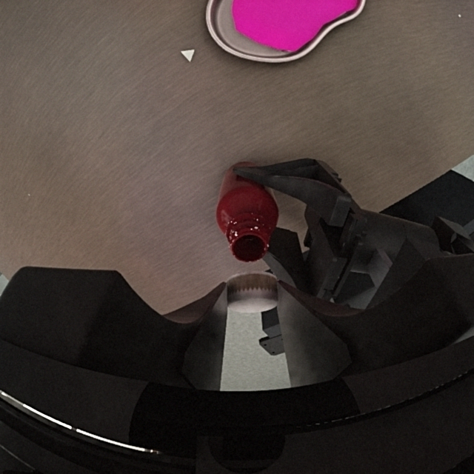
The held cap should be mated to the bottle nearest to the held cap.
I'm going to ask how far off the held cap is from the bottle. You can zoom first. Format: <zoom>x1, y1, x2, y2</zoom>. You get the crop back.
<zoom>180, 210, 300, 330</zoom>
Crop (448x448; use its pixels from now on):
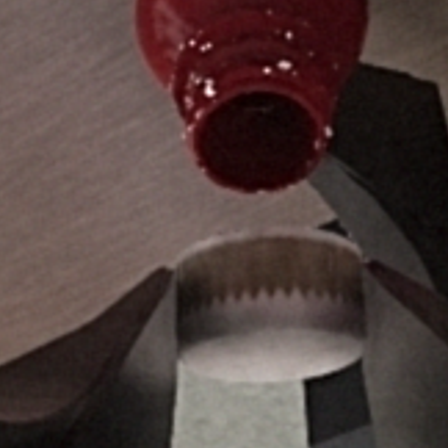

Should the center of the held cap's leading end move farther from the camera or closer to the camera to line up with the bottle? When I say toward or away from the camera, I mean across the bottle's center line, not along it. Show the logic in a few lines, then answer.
Leading end at (267, 266), bottle at (259, 142)
Gap along the axis ≈ 27.3 mm
Pushed straight on, it lands at (262, 165)
Its miss has a component of 23.3 px farther from the camera
Scale that way ≈ 4.51 px/mm
Offset = 23.3 / 4.51 = 5.2 mm
=> closer

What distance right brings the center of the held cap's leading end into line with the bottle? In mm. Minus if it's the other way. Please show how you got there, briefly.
Leading end at (267, 266), bottle at (259, 142)
Gap along the axis ≈ 27.3 mm
Pushed straight on, it lands at (262, 165)
Its miss has a component of 1.2 px right
Scale that way ≈ 5.53 px/mm
Offset = 1.2 / 5.53 = 0.2 mm
=> -0.2

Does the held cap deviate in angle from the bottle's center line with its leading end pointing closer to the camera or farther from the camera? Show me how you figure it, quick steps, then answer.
Leading end at (267, 266)
10 mm back along its center line: (271, 326)
If it were straight, that would be at (270, 311)
The difference has a component of 18.9 px farther from the camera
At about 4.55 px/mm, that's 18.9 / 4.55 = 4.2 mm
Its rear end leans asin(4.2 / 10) = 25° that way, so its leading end points closer to the camera
=> closer
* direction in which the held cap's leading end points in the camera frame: [-0.03, -0.83, 0.56]
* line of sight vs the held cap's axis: 67°
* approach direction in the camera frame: [0.01, -0.53, 0.85]
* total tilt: 24°
